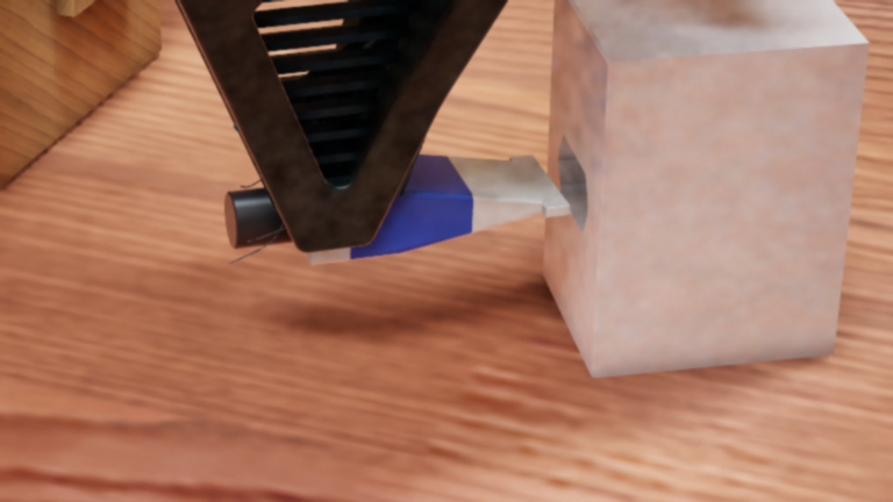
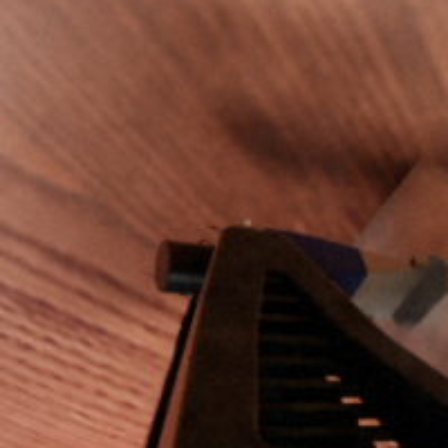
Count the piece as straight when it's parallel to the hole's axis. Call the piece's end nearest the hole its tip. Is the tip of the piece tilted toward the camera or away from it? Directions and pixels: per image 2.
toward

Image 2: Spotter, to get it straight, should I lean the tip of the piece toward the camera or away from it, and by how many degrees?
Away from the camera, 3°

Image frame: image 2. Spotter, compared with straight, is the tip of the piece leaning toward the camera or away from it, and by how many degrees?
Toward the camera, 3°

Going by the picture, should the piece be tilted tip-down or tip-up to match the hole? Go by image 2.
tip-down

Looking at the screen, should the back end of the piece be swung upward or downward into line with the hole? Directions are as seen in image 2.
upward
